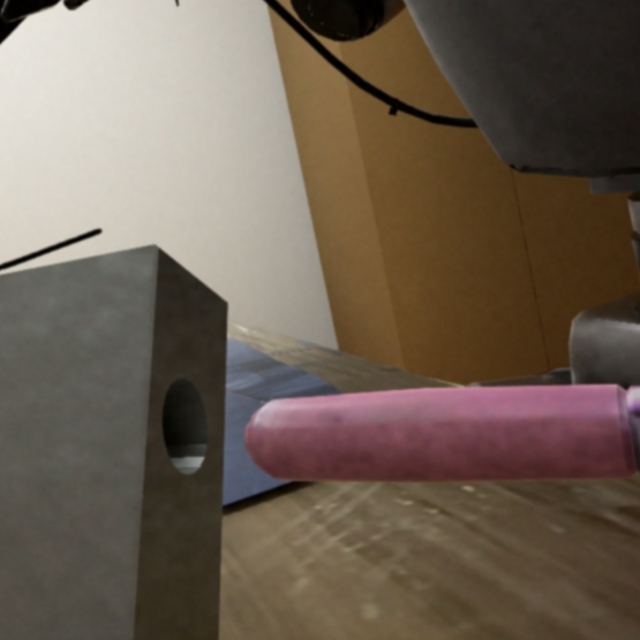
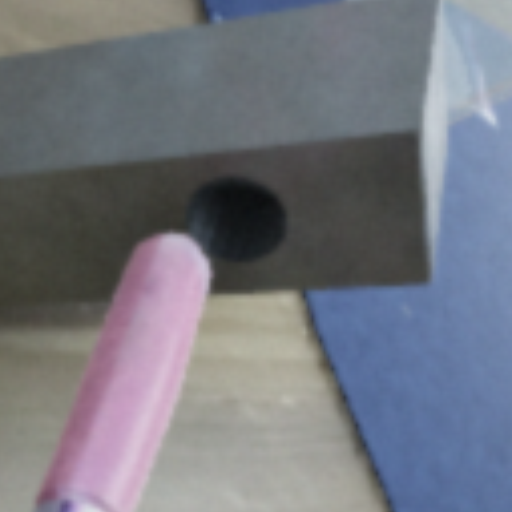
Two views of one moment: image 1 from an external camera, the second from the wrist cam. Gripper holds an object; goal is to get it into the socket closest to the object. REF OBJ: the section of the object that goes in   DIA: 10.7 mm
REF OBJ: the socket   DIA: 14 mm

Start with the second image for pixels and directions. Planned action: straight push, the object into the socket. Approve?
Not yet. Shift the object 6 mm to the right and 3 mm further from the camera. Then guide it straight in.
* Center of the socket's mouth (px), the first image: [185, 425]
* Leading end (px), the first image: [251, 440]
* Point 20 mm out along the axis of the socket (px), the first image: [315, 416]
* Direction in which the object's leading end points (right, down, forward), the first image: [-0.86, 0.12, 0.50]
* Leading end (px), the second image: [177, 250]
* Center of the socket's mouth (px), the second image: [235, 221]
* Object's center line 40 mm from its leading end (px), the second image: [87, 493]
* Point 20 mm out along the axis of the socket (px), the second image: [206, 319]
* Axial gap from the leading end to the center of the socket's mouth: 13 mm
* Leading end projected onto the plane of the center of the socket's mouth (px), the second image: [197, 188]
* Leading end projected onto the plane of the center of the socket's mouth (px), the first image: [165, 445]
